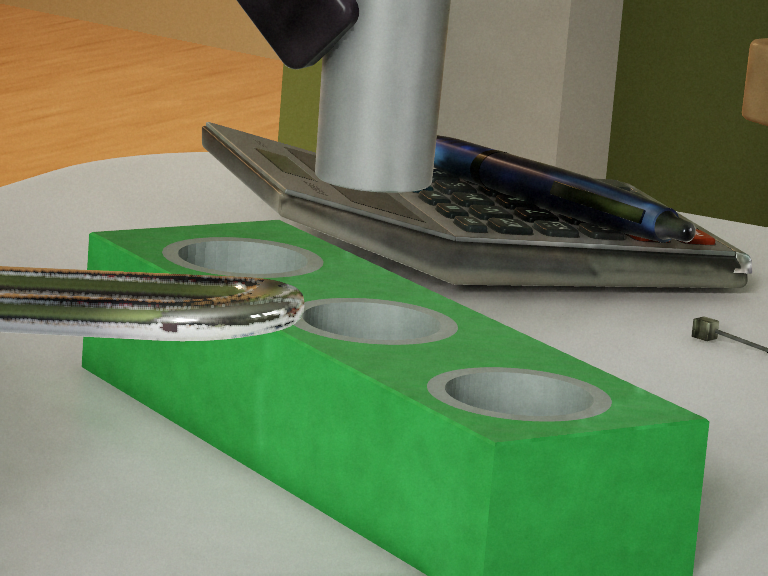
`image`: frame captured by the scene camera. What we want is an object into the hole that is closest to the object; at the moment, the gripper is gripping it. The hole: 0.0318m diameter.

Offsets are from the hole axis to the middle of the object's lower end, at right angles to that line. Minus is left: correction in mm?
2 mm
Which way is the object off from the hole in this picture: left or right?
left
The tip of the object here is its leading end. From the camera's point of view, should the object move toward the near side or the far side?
Toward the near side.
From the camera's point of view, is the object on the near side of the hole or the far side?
The far side.
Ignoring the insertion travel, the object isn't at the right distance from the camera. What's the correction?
Bring it closer to the camera.
